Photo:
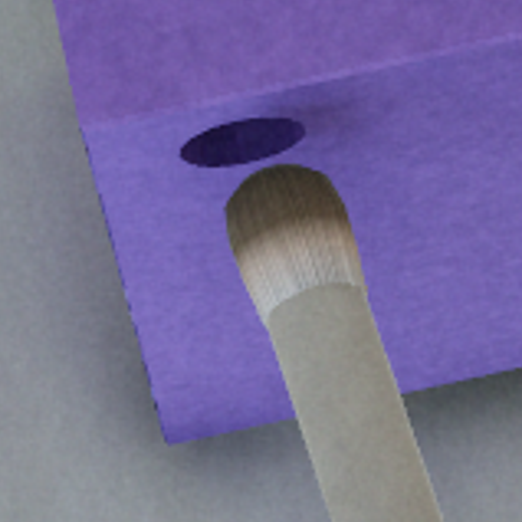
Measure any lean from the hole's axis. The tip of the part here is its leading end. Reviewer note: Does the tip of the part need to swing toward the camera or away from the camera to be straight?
The tip needs to swing 3° toward the camera.
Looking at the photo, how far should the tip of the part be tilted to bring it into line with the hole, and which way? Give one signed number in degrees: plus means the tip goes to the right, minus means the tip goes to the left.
5°
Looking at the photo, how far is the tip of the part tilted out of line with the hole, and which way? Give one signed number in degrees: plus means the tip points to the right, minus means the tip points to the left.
-5°
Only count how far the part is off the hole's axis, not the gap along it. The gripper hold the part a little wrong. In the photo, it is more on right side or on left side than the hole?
Right side
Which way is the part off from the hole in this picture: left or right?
right
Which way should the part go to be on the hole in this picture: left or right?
left
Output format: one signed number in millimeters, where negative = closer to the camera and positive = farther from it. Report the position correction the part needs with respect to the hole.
6
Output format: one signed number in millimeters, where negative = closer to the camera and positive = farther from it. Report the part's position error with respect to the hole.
-6
